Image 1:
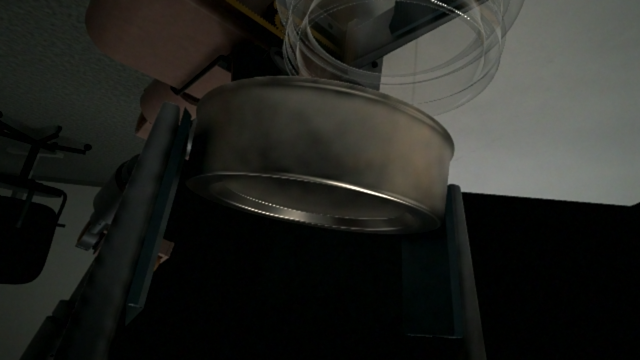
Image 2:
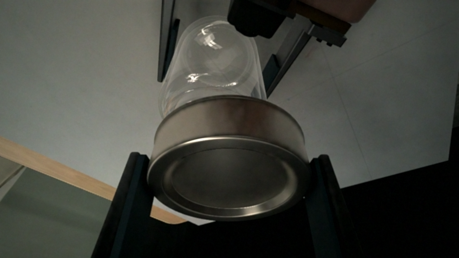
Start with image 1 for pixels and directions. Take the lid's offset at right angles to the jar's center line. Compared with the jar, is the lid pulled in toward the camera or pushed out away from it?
Pushed out
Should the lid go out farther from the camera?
No
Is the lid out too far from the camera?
Yes
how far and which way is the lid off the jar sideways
15.1 mm left
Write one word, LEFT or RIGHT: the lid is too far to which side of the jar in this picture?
LEFT
